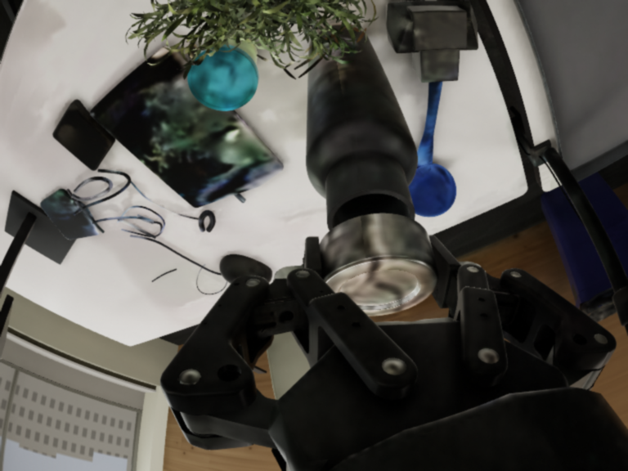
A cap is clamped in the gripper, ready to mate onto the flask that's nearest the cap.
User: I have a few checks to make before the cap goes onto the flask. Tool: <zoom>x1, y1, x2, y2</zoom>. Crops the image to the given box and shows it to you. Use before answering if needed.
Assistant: <zoom>250, 130, 460, 340</zoom>
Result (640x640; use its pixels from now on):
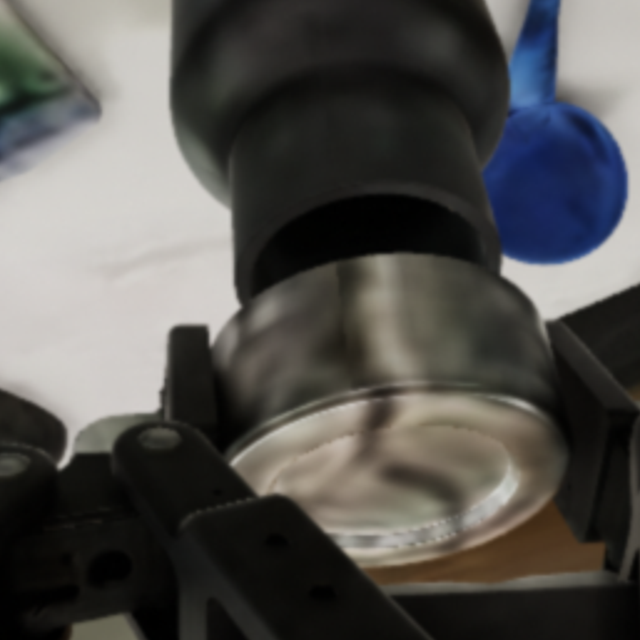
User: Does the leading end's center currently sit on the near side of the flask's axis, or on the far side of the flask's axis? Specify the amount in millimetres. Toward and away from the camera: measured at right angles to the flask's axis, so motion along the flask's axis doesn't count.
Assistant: 2 mm to the near side
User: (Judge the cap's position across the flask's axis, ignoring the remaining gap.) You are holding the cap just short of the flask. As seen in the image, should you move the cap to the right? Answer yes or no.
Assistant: Yes
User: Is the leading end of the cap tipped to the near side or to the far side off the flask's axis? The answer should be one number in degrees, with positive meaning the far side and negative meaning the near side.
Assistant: 1
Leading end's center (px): [377, 367]
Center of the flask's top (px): [369, 279]
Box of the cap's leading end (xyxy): [204, 250, 545, 455]
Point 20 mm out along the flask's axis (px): [383, 372]
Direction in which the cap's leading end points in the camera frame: [-0.01, -0.78, 0.62]
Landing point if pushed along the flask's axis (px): [363, 272]
